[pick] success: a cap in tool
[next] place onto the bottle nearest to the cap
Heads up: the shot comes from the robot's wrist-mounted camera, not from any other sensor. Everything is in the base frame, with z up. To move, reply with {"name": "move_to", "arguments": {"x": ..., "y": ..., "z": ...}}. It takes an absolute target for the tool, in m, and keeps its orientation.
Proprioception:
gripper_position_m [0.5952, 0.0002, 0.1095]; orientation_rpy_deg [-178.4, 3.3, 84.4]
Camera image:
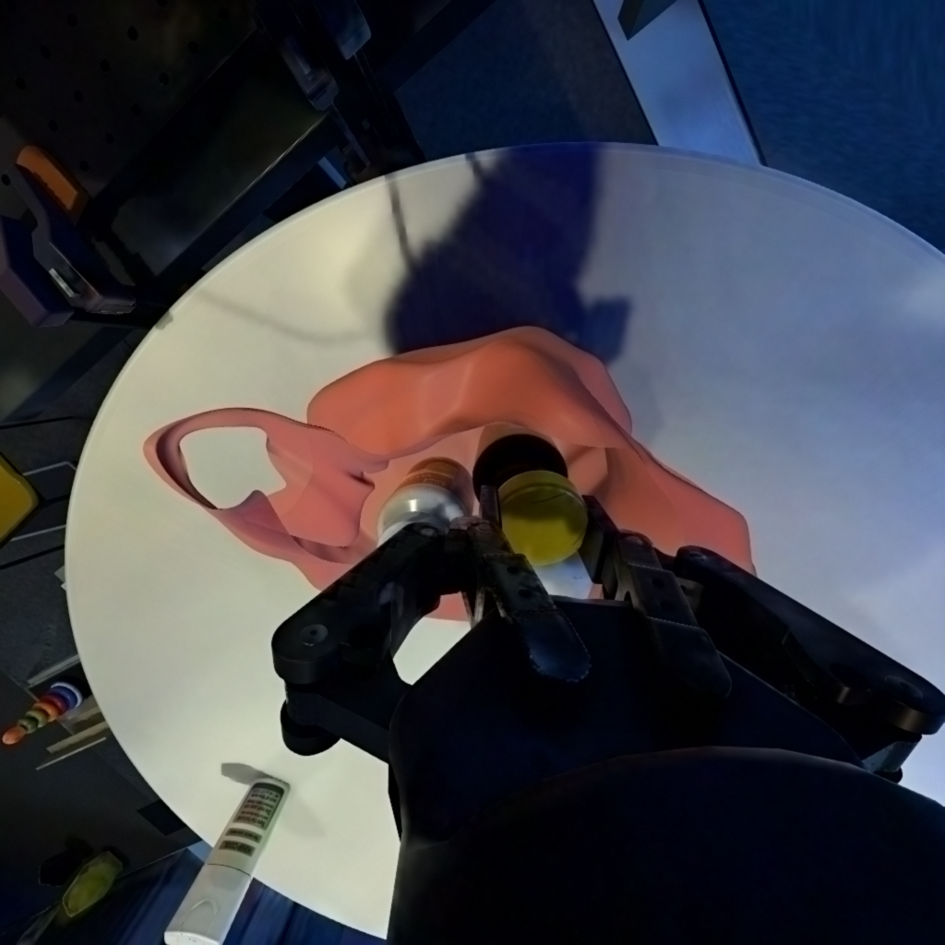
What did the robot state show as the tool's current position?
[0.5952, 0.0002, 0.1095]
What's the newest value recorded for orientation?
[-178.4, 3.3, 84.4]
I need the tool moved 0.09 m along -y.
{"name": "move_to", "arguments": {"x": 0.5952, "y": -0.0898, "z": 0.1095}}
